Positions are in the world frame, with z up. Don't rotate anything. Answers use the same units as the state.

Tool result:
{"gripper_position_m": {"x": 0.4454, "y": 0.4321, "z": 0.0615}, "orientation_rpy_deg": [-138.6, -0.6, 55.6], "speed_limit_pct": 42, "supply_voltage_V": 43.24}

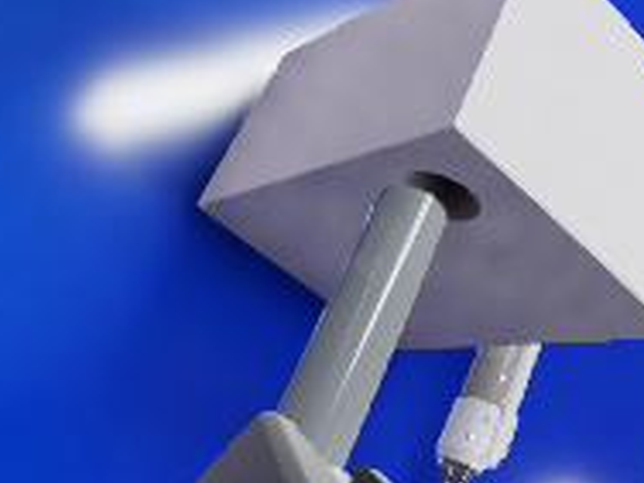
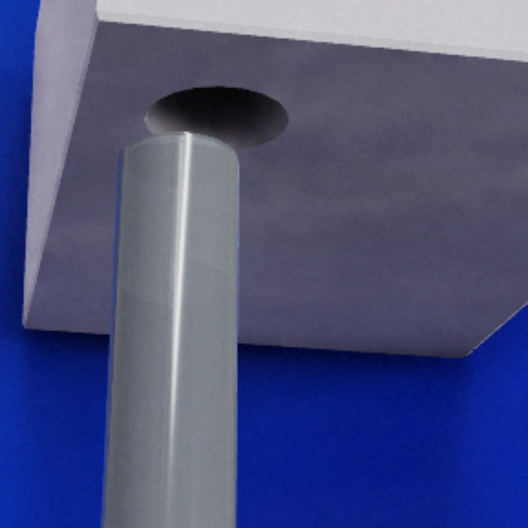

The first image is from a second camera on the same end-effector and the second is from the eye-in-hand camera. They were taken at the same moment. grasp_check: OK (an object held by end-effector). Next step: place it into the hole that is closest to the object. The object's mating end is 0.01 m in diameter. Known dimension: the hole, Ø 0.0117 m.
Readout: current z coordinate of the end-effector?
0.0615 m
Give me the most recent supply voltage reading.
43.24 V
